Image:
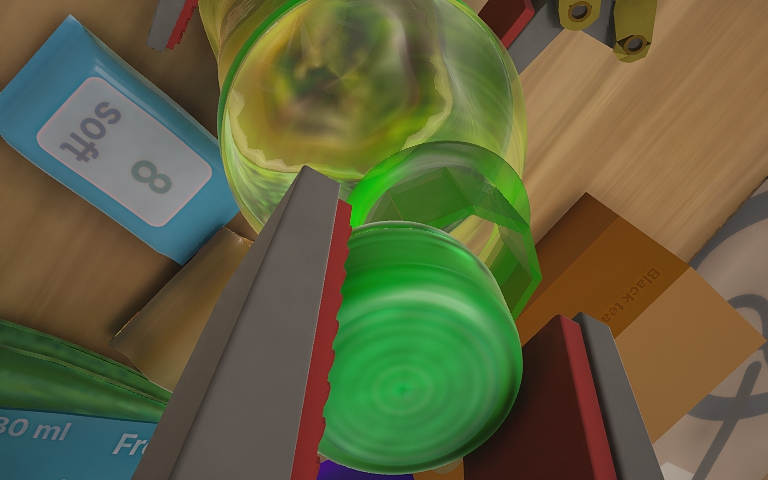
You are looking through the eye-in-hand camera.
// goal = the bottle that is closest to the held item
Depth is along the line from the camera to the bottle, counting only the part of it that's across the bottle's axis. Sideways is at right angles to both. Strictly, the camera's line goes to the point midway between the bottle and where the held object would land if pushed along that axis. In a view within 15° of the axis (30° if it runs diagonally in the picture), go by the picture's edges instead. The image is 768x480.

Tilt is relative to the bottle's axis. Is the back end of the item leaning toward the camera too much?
Yes
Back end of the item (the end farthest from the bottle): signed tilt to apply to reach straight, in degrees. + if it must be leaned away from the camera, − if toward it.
6°
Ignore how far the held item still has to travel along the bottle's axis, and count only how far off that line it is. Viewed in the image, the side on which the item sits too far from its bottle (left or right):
Left
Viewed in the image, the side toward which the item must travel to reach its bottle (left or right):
Right
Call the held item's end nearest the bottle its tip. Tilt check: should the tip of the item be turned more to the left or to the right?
left
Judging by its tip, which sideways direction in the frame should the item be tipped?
Left
